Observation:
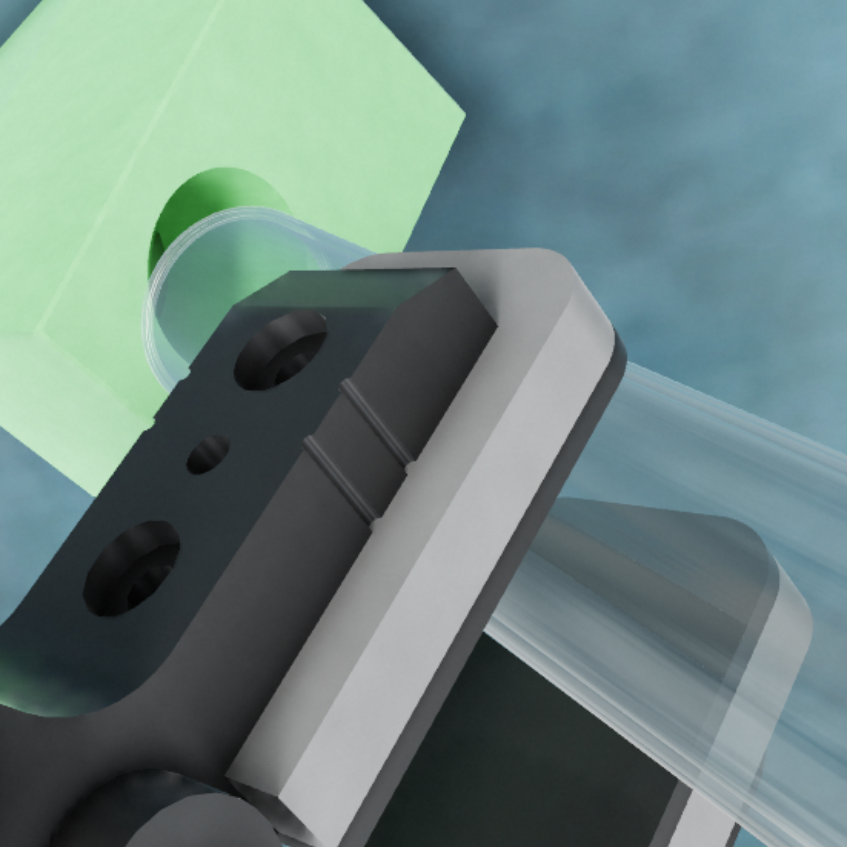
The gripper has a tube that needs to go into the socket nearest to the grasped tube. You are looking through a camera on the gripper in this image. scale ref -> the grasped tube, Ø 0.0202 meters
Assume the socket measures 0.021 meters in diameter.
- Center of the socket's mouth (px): [230, 272]
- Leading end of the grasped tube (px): [237, 310]
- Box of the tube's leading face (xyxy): [138, 204, 332, 414]
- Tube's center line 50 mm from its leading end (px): [591, 516]
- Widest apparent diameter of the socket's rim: 211 px
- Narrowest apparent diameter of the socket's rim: 158 px
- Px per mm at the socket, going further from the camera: 7.6
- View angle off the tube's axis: 31.1°
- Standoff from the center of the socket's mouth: 8.2 mm
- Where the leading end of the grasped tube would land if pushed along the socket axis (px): [181, 310]
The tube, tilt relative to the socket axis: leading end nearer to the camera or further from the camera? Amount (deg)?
Further, 14.3°
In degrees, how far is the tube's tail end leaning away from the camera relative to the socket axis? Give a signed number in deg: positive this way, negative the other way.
-14.3
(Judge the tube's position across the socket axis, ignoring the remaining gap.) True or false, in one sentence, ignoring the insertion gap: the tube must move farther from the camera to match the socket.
True, it must move farther from the camera.
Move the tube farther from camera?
Yes
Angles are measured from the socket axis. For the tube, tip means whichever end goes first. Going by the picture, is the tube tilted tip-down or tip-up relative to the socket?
tip-up
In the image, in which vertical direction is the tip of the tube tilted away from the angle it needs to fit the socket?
Up
